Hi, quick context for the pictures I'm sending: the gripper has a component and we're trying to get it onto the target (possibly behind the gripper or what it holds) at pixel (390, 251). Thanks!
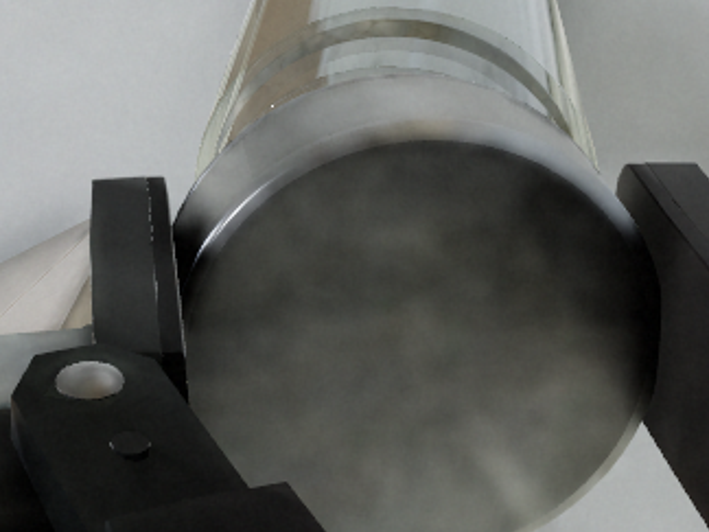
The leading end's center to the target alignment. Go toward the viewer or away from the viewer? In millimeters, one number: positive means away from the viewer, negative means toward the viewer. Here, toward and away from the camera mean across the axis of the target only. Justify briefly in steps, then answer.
Leading end at (391, 292), target at (390, 251)
Gap along the axis ≈ 9.4 mm
Pushed straight on, it lands at (393, 252)
Its miss has a component of 1.6 px away from the viewer
Scale that way ≈ 9.19 px/mm
Offset = 1.6 / 9.19 = 0.2 mm
Final answer: -0.2
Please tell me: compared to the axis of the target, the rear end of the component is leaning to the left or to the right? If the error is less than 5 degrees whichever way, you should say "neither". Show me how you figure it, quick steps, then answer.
Leading end at (391, 292)
10 mm back along its center line: (411, 341)
If it were straight, that would be at (389, 338)
The difference has a component of 22.5 px to the right
At about 11.3 px/mm, that's 22.5 / 11.3 = 2.0 mm
Its rear end leans asin(2.0 / 10) = 12° that way, so its leading end points to the left
Final answer: right
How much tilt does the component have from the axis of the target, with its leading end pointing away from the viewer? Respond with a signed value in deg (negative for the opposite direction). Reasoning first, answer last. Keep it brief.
Leading end at (391, 292)
10 mm back along its center line: (411, 341)
If it were straight, that would be at (389, 338)
The difference has a component of 2.0 px away from the viewer
At about 10.08 px/mm, that's 2.0 / 10.08 = 0.2 mm
Its rear end leans asin(0.2 / 10) = 1° that way, so its leading end points toward the viewer
Final answer: -1
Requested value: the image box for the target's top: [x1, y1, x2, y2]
[197, 66, 590, 423]
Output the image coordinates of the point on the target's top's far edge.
(381, 424)
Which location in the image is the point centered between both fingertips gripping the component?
(385, 259)
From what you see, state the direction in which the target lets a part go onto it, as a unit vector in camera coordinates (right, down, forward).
[0.19, -0.29, 0.94]
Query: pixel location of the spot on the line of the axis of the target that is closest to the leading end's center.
(388, 290)
